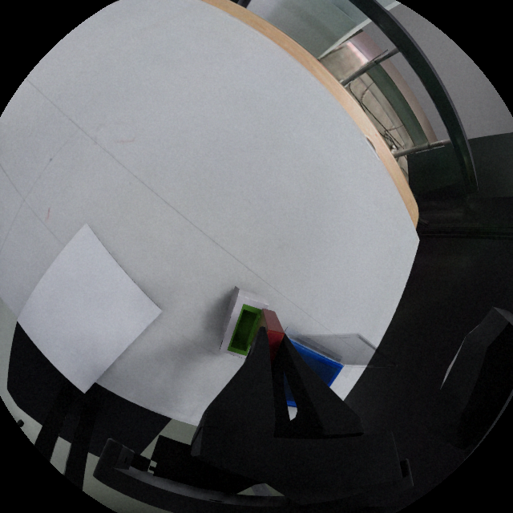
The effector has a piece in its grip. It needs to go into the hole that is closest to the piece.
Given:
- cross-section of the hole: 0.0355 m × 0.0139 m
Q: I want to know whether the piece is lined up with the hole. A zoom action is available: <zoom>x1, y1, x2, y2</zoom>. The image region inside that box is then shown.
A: <zoom>210, 250, 320, 360</zoom>
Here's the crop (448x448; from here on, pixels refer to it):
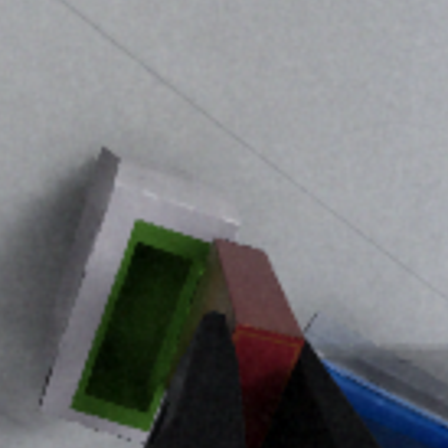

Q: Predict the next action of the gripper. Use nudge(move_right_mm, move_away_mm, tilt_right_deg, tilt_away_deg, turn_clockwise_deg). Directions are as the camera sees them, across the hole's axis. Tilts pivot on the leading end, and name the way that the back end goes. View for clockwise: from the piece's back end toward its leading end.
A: nudge(-14.1, 4.2, -1, -1, 2)

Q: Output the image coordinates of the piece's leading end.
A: (213,316)

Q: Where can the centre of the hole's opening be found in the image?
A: (142,331)

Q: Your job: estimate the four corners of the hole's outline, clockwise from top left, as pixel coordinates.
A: (137,241), (204,262), (147,413), (83,394)

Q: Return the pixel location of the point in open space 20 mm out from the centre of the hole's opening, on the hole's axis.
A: (140,373)

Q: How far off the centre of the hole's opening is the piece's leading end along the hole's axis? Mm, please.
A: 4.7 mm

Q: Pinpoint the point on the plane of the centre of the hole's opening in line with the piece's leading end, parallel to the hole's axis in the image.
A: (212,307)
